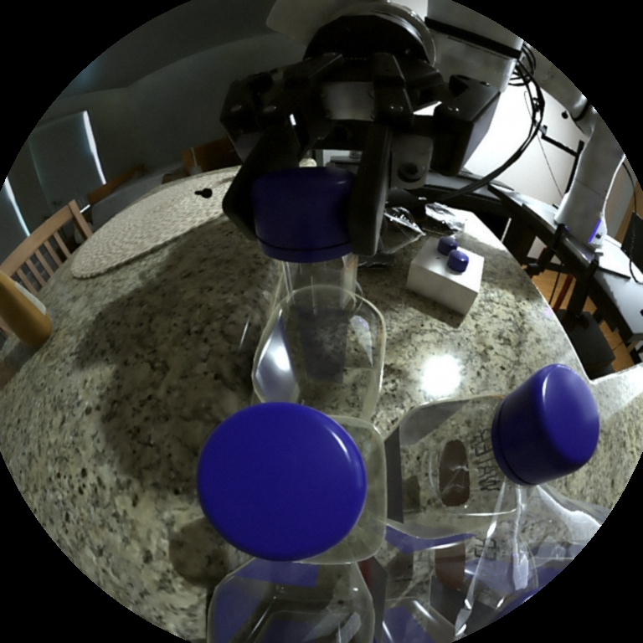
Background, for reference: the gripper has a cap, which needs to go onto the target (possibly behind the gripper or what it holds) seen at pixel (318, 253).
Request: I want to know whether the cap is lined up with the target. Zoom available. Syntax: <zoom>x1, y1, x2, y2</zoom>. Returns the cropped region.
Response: <zoom>210, 120, 410, 320</zoom>
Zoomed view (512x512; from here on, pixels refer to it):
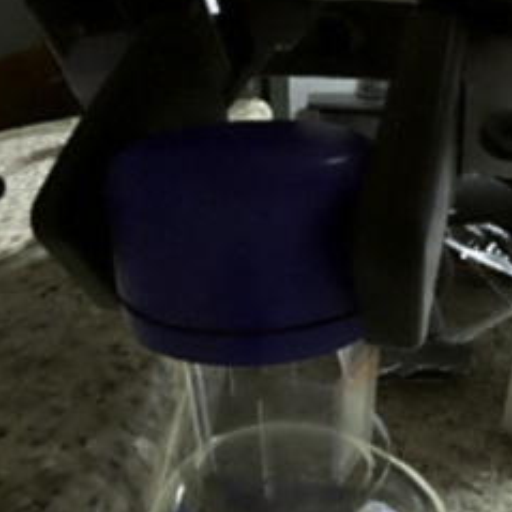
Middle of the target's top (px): (277, 341)
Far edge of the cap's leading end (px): (252, 255)
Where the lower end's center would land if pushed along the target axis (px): (257, 350)

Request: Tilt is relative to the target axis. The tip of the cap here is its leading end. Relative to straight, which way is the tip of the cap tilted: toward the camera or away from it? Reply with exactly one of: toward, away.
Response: toward

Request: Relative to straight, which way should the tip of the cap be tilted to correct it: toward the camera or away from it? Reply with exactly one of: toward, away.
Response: away
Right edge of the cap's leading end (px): (382, 297)
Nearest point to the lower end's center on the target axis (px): (275, 292)
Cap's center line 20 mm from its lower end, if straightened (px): (243, 137)

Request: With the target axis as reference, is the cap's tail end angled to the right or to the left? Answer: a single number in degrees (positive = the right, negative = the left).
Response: 0.9
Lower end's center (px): (253, 300)

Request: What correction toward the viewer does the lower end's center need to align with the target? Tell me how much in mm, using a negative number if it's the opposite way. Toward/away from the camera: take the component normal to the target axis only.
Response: -1.9

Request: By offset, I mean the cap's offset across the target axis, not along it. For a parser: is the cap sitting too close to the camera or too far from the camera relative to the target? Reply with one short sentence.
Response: It is too close to the camera.
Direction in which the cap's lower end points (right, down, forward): [0.02, 0.70, 0.71]
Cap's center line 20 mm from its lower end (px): (246, 135)

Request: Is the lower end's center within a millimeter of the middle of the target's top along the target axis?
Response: No
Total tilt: 3.3 deg
